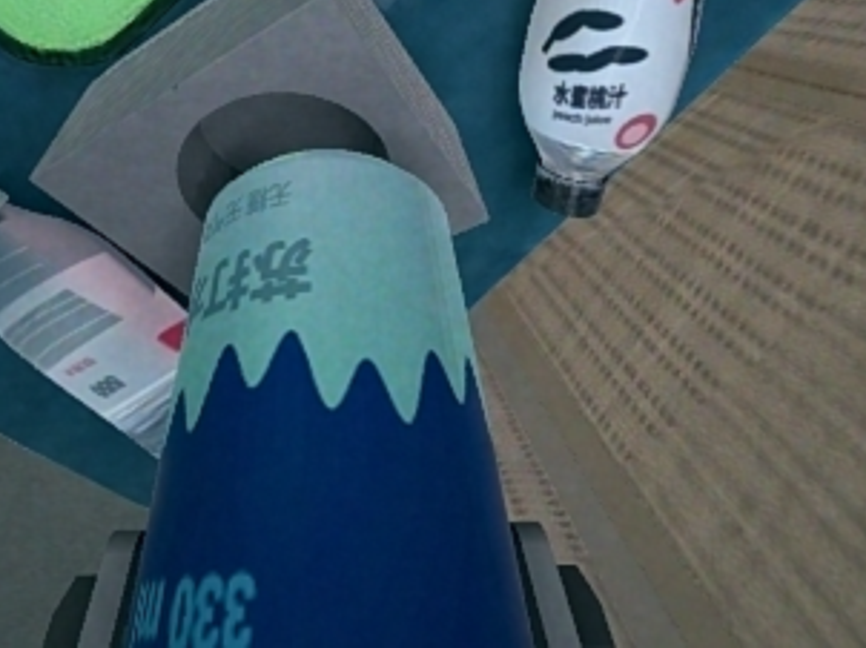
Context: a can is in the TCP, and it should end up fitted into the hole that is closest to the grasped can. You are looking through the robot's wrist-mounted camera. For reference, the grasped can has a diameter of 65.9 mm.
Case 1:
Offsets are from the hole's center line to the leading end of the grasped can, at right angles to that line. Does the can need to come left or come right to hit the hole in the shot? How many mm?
Left, 13 mm

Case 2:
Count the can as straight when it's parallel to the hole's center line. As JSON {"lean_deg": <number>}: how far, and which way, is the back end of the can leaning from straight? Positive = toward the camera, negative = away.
{"lean_deg": -9}

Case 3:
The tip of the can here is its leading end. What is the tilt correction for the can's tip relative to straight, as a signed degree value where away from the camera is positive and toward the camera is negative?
+9°

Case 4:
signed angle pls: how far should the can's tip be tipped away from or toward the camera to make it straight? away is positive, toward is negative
+9°

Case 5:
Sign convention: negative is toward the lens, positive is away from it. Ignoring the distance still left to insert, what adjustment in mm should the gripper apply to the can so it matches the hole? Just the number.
6

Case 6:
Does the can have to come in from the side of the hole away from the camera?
No
